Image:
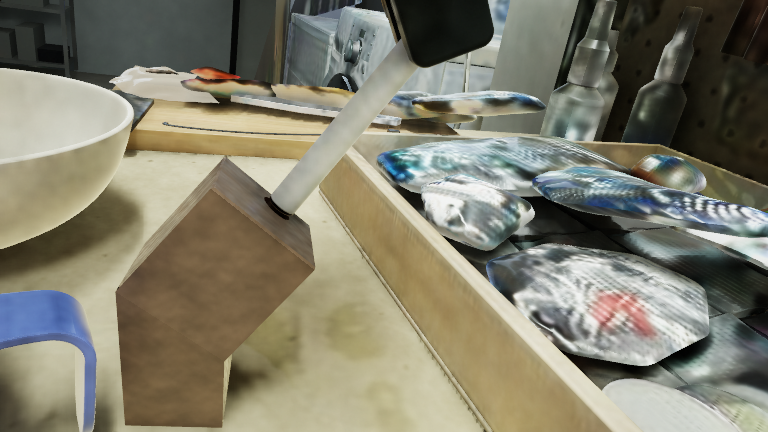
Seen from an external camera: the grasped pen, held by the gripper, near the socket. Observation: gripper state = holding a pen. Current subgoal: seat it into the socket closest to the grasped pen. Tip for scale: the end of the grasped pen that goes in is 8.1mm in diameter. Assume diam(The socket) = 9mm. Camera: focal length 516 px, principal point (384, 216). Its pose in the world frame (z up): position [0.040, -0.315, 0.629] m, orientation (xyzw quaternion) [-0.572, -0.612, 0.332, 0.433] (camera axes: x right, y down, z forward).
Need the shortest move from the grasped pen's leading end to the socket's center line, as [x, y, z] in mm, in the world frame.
[0.1, -0.3, 0.3]

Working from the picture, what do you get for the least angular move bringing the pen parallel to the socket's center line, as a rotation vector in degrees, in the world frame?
[-4, -2, 1]

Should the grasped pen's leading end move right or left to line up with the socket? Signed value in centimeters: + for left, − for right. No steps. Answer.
0.04

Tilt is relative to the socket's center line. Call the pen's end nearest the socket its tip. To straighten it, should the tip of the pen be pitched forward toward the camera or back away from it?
The tip should be pitched forward toward the camera.

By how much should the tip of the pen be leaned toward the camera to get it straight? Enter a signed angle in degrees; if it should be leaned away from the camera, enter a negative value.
3°
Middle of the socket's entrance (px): (276, 208)
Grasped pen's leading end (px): (280, 207)
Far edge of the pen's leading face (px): (283, 204)
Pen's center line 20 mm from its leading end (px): (326, 152)
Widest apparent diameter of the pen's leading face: 30 px
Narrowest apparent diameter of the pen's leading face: 9 px
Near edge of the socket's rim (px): (273, 211)
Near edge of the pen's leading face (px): (277, 210)
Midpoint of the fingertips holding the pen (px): (445, 51)
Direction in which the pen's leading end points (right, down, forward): [-0.65, 0.73, 0.18]
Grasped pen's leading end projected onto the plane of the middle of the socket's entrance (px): (278, 209)
